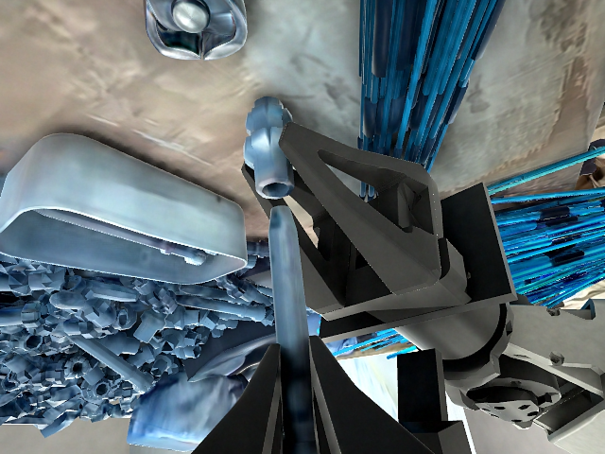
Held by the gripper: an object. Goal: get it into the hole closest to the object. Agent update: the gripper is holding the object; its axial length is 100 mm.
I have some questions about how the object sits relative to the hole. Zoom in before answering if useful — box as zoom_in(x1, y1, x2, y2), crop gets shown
zoom_in(200, 120, 390, 310)
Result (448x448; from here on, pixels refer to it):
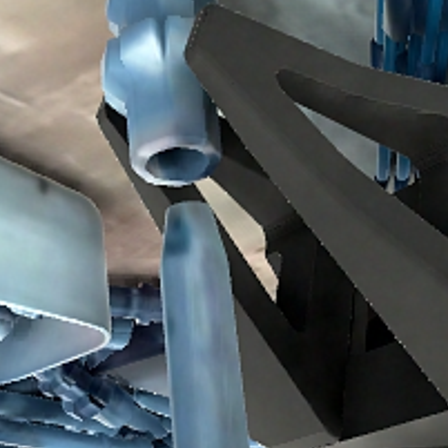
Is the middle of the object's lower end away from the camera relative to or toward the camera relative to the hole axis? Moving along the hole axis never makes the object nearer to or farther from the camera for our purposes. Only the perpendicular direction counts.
toward
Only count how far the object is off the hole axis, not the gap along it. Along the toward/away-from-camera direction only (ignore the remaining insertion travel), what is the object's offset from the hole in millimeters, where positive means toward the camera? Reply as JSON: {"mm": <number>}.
{"mm": 5.9}
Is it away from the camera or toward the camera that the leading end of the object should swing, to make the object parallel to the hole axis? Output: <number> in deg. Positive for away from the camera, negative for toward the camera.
8.3
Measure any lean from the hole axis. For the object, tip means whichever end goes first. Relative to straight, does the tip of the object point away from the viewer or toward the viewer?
toward
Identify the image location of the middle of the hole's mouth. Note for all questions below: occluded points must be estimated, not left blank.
(177, 164)
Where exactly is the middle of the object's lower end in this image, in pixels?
(188, 209)
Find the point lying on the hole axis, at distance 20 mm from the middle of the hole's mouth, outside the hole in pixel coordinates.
(189, 274)
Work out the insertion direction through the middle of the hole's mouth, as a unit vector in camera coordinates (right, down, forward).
[-0.12, -0.90, 0.42]
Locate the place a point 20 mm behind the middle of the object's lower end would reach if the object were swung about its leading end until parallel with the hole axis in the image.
(201, 332)
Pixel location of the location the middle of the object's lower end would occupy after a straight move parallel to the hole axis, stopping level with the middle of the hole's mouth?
(181, 144)
